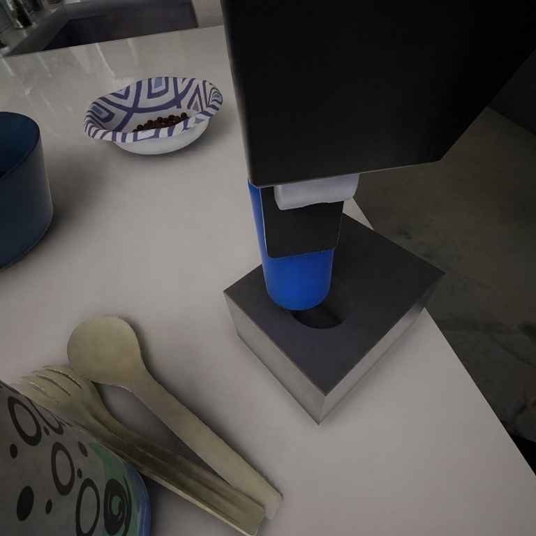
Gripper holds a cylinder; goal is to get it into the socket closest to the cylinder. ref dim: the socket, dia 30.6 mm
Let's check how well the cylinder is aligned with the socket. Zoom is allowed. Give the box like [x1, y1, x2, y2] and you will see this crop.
[190, 180, 380, 370]
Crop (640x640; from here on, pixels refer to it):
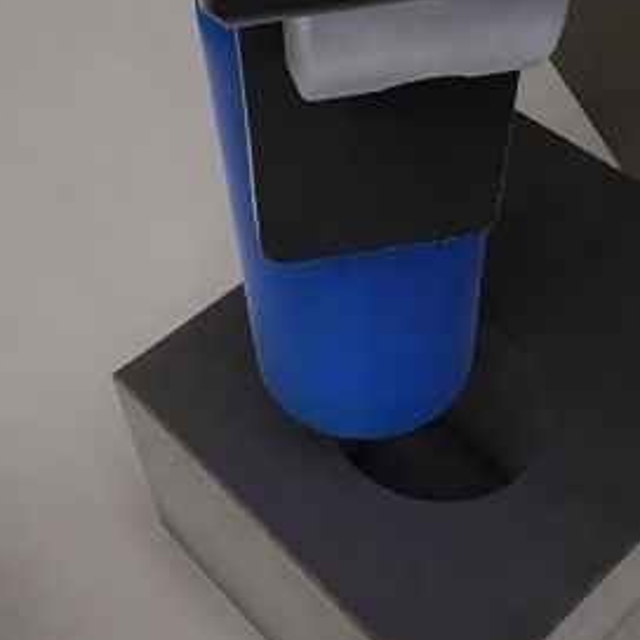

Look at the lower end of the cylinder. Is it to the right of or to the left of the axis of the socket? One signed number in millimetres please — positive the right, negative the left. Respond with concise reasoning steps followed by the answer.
Lower end at [363, 348], socket at [436, 401]
Gap along the axis ≈ 3.6 mm
Pushed straight in, it lands at [363, 363]
Its miss has a component of 74.4 px to the left
Scale that way ≈ 7.23 px/mm
Offset = 74.4 / 7.23 = 10.3 mm
Final answer: -10.3

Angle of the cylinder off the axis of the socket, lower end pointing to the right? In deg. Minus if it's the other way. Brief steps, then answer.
Lower end at [363, 348]
10 mm back along its center line: [361, 303]
If it were straight, that would be at [363, 303]
The difference has a component of 1.9 px to the left
At about 7.62 px/mm, that's 1.9 / 7.62 = 0.2 mm
Its top leans asin(0.2 / 10) = 1° that way, so its lower end points to the right
Final answer: 1

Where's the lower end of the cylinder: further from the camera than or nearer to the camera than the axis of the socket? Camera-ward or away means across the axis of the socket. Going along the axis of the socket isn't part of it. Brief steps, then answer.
Lower end at [363, 348], socket at [436, 401]
Gap along the axis ≈ 3.6 mm
Pushed straight in, it lands at [363, 363]
Its miss has a component of 33.8 px further from the camera
Scale that way ≈ 5.93 px/mm
Offset = 33.8 / 5.93 = 5.7 mm
Final answer: further

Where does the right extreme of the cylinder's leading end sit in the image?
[472, 352]

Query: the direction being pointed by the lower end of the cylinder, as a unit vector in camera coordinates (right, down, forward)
[0.10, 0.63, 0.77]

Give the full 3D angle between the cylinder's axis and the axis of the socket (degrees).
1°
